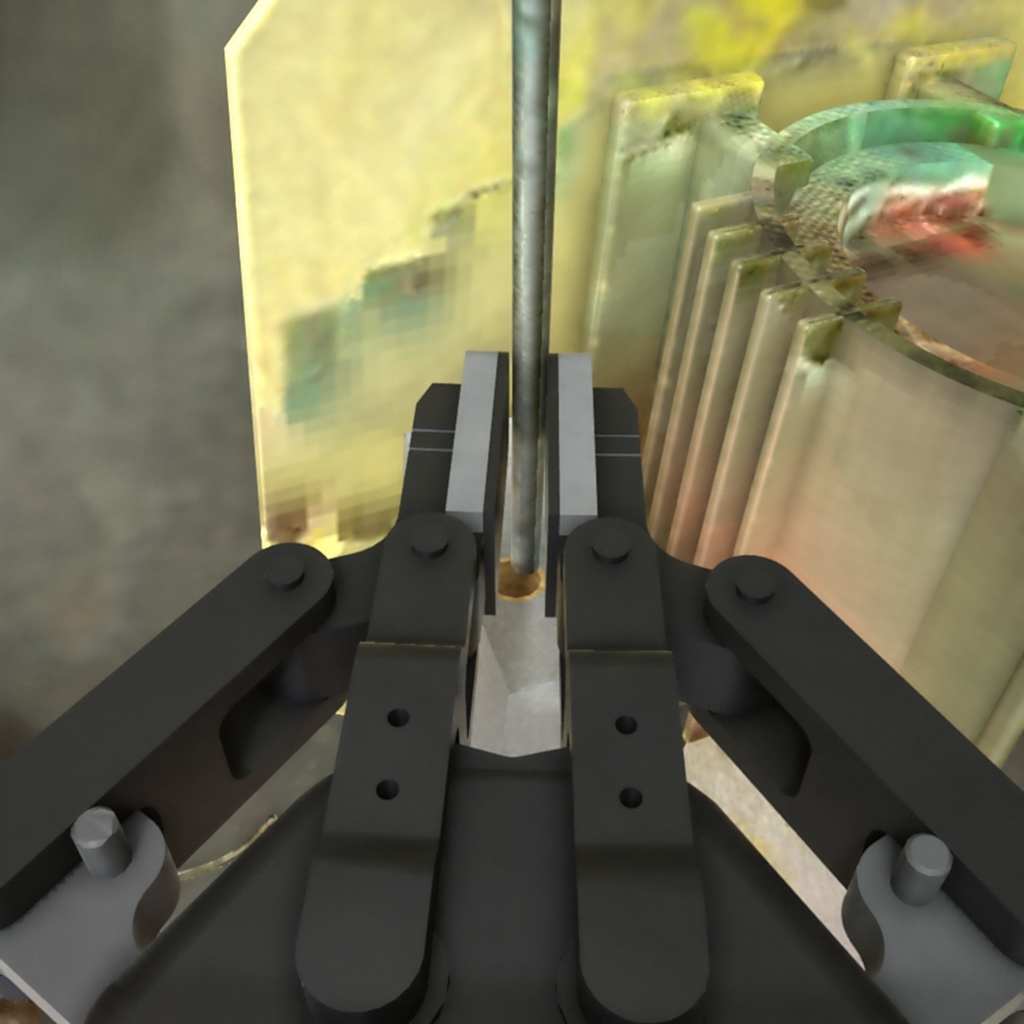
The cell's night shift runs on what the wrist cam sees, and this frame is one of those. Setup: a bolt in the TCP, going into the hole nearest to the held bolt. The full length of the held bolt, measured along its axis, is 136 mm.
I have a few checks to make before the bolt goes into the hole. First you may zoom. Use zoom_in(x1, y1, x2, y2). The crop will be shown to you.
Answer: zoom_in(400, 420, 610, 630)
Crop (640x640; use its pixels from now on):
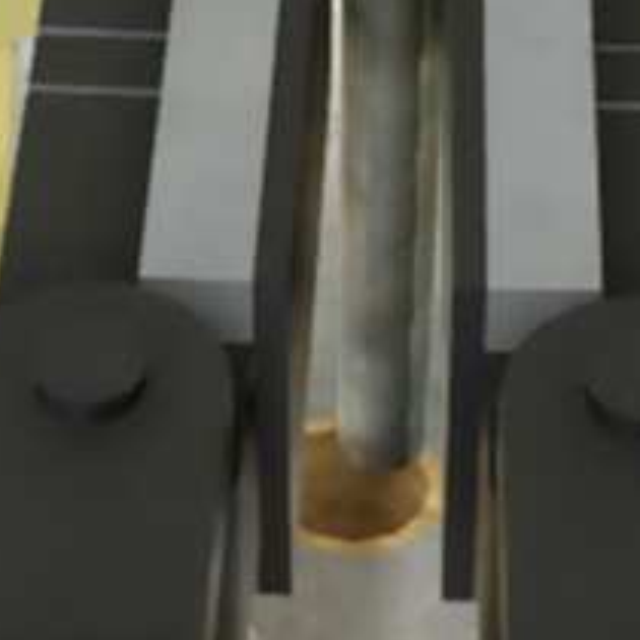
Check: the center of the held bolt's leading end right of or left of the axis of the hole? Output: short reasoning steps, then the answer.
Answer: Leading end at (383,434), hole at (349,483)
Gap along the axis ≈ 3.0 mm
Pushed straight in, it lands at (379,468)
Its miss has a component of 28.4 px right
Scale that way ≈ 15.41 px/mm
Offset = 28.4 / 15.41 = 1.8 mm
Answer: right
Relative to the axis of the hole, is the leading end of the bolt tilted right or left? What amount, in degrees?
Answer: 3° right
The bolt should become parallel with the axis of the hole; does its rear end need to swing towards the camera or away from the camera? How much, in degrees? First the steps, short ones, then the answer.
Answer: If it were straight, the bolt would be seen about 46° from end-on
It's seen about 32° from end-on
Its rear end leans 46 - 32 = 14° towards the camera, so its leading end points away from the camera
Answer: 14° away
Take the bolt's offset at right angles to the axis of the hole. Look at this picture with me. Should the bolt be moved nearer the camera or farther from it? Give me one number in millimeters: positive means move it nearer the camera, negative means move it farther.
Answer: +1.8 mm
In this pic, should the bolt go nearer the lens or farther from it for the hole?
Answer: Nearer
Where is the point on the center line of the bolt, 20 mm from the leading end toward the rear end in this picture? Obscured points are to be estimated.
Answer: (386,257)
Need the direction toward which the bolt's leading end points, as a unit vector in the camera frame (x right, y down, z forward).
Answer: [0.00, 0.57, 0.82]
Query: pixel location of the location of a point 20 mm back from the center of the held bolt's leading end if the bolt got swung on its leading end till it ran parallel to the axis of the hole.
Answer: (410,200)
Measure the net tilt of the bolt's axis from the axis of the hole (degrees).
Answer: 14
